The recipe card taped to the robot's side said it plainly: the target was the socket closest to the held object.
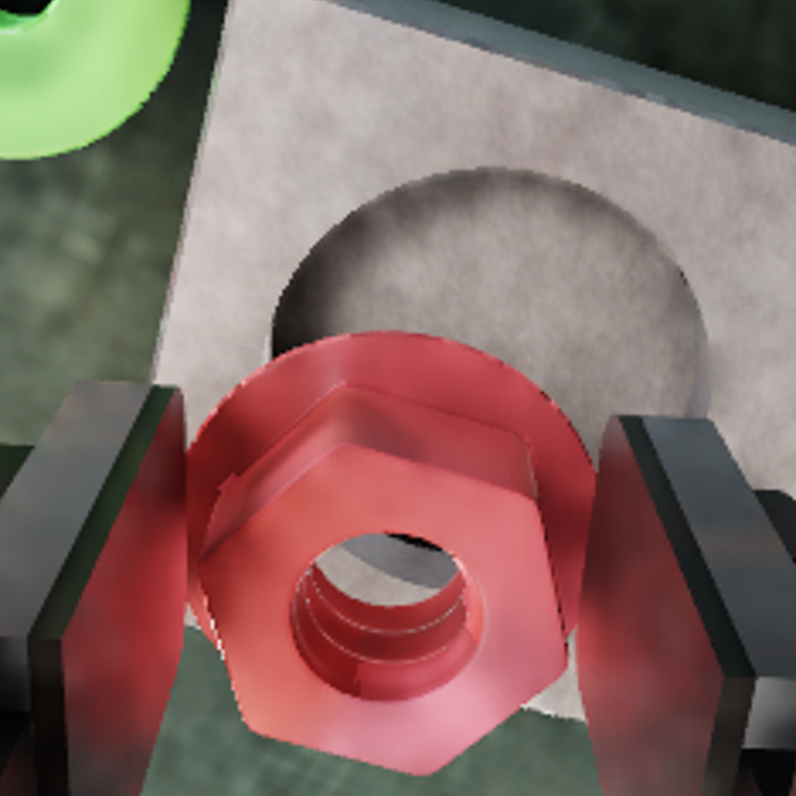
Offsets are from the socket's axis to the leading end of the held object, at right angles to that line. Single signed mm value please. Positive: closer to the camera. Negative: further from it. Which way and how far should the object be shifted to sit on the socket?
5
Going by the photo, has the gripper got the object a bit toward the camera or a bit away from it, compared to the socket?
A bit away from the camera, 5 mm.
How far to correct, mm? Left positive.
-8 mm
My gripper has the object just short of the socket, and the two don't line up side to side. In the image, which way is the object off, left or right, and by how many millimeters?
Left, 8 mm
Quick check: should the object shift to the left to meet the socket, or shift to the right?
It should shift to the right.
